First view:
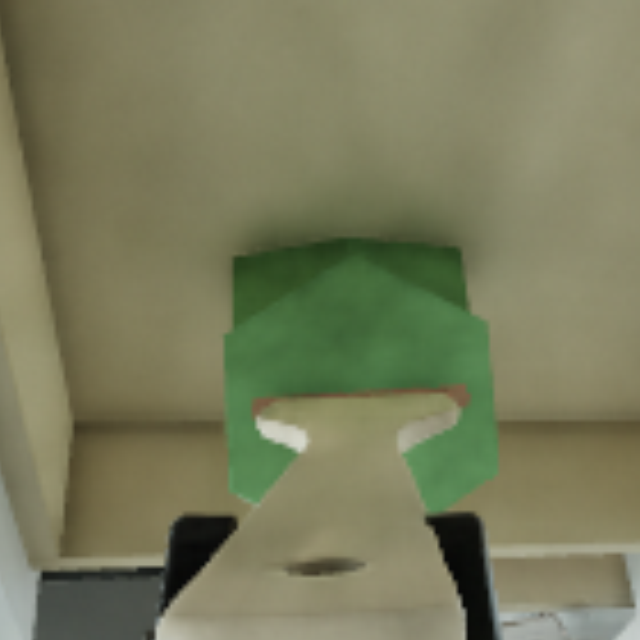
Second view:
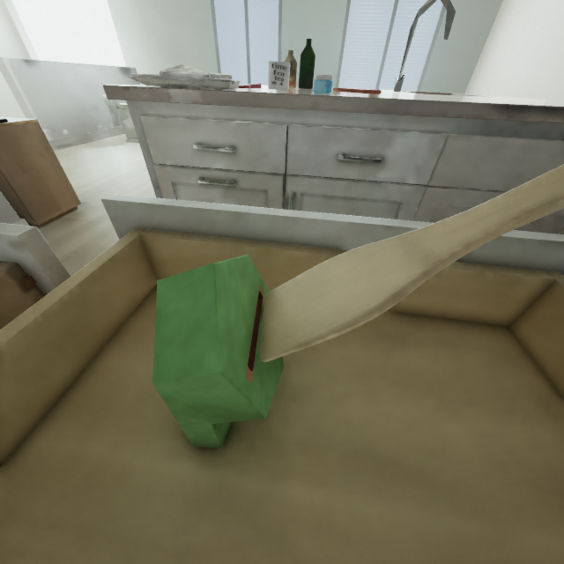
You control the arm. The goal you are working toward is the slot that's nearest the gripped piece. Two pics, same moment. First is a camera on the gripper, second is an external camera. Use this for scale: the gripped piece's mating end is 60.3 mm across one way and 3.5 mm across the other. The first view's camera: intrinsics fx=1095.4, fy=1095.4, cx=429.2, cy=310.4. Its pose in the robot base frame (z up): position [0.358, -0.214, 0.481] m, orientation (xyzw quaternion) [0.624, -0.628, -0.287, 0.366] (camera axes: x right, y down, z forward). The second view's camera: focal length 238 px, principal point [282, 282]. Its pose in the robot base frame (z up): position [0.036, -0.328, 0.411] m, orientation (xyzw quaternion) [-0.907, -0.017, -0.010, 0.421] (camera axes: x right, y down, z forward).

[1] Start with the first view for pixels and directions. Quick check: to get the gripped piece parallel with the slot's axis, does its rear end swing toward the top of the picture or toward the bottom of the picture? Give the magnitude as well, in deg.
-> 12° up

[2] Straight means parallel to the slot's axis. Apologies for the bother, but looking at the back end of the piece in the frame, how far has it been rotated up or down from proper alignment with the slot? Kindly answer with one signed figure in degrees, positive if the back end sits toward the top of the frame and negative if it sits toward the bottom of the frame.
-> -12°

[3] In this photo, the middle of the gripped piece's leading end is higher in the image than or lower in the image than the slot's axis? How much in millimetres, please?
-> 0.3 mm higher

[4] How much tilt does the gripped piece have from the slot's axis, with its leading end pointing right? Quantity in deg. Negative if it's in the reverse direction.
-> 2

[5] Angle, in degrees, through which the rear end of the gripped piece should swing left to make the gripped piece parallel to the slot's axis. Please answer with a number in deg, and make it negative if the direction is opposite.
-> -2

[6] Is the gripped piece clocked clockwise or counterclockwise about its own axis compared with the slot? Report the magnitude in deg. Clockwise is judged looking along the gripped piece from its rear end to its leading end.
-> 1° clockwise

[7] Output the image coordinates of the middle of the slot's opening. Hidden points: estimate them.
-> [361, 403]

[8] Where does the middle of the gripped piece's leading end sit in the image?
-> [361, 400]

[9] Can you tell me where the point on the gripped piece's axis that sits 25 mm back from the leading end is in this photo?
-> [360, 406]

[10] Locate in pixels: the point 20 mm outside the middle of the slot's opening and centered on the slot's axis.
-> [363, 394]

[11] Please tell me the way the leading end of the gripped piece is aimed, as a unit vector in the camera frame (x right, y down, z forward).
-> [-0.05, 0.01, 1.00]

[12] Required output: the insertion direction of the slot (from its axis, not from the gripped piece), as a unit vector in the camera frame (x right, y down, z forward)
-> [-0.09, 0.22, 0.97]

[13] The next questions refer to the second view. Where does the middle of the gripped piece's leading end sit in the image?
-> [262, 324]

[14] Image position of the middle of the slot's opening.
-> [256, 325]

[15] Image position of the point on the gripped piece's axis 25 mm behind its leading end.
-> [294, 309]

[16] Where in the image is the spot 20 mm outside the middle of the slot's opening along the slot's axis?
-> [284, 319]

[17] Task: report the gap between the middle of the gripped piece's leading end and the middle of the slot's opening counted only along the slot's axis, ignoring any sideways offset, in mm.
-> 4.3

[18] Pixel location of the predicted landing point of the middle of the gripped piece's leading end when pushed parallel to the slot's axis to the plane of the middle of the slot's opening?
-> [256, 325]

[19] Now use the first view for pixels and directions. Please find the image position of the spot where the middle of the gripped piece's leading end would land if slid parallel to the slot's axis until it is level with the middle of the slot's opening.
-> [361, 402]
